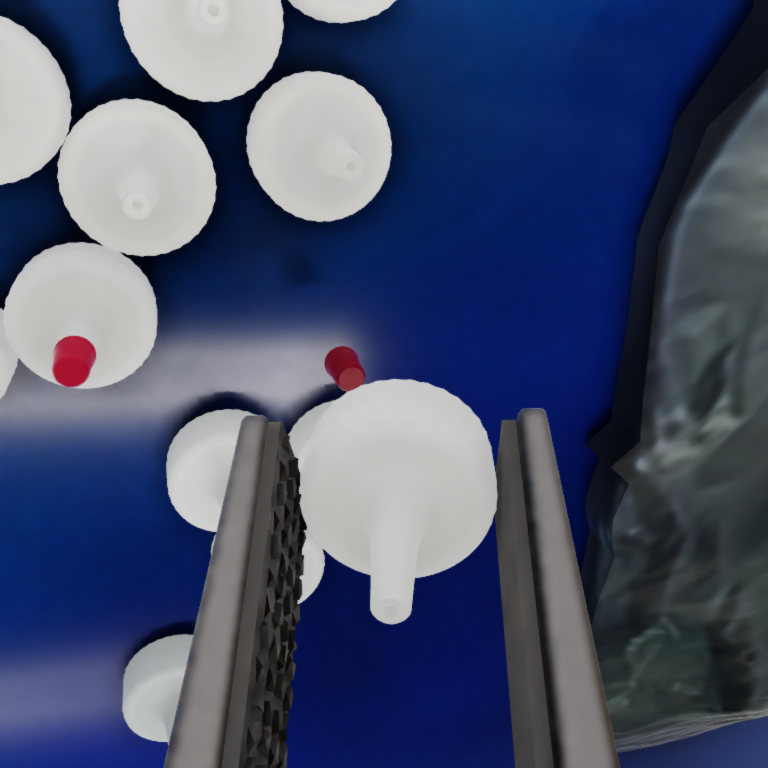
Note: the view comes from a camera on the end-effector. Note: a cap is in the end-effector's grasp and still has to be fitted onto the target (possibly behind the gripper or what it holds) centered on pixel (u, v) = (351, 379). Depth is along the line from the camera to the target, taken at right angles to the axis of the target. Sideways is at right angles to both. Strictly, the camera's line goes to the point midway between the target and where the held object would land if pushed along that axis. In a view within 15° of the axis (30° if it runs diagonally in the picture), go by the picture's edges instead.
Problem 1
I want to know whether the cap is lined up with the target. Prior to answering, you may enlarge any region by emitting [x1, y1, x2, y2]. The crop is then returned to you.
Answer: [250, 320, 530, 600]
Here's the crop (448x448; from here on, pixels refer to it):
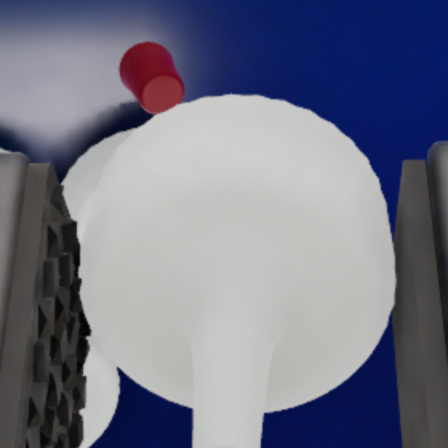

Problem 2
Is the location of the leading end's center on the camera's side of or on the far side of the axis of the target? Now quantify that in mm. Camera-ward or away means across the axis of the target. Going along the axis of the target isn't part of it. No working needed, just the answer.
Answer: camera's side, 0.4 mm

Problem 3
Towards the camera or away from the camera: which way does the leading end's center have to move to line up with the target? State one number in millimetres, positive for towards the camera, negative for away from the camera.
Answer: -0.4

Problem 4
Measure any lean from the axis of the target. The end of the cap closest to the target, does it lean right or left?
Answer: It leans right.
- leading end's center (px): [239, 225]
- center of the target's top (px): [162, 94]
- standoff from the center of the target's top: 36.5 mm
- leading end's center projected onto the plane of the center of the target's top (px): [160, 93]
